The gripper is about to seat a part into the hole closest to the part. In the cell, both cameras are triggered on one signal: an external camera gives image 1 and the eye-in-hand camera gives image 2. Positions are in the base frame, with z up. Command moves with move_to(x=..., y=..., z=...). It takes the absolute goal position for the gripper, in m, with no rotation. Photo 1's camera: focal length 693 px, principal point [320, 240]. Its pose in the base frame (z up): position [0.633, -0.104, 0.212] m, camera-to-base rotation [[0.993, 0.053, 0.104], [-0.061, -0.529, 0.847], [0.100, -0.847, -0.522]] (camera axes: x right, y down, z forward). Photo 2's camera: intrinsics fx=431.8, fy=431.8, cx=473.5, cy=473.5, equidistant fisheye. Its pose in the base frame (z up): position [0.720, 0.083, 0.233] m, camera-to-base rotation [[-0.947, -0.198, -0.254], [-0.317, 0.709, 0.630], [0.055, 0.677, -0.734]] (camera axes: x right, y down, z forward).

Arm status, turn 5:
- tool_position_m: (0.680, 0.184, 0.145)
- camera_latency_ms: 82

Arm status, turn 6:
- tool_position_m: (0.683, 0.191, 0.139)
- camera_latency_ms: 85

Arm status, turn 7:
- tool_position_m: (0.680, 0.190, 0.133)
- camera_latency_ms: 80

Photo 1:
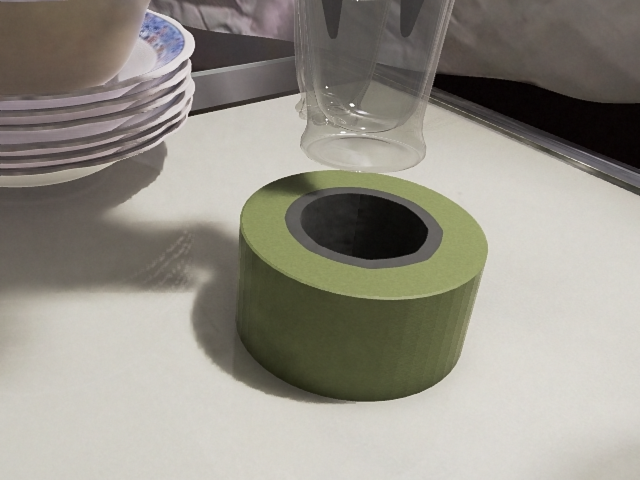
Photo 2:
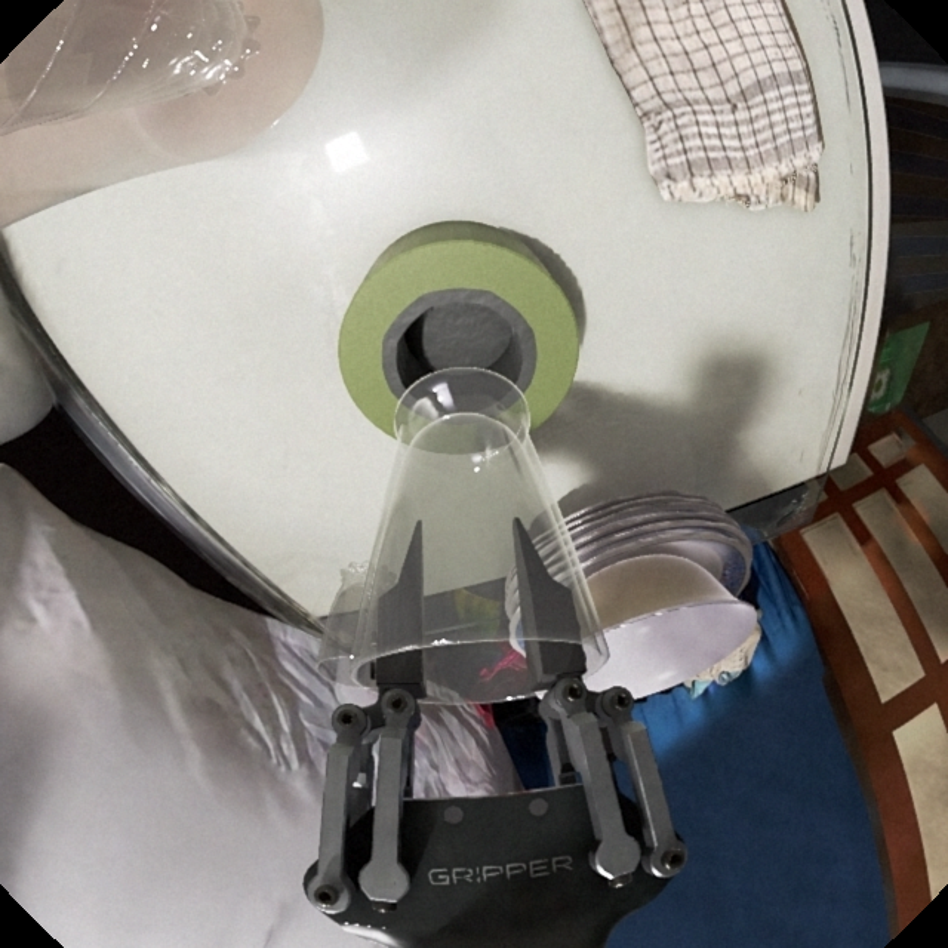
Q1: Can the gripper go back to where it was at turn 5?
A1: move_to(x=0.680, y=0.184, z=0.145)
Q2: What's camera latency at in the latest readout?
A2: 80 ms
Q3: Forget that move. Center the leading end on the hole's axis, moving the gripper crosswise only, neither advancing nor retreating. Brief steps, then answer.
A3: Now at (0.680, 0.190, 0.133)
Move by (0.004, -0.011, 0.000)
x: 0.680 + 0.004 = 0.684
y: 0.190 - 0.011 = 0.179
z: 0.133 + 0.000 = 0.133
=> move_to(x=0.684, y=0.179, z=0.133)
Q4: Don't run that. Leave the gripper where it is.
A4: move_to(x=0.680, y=0.190, z=0.133)
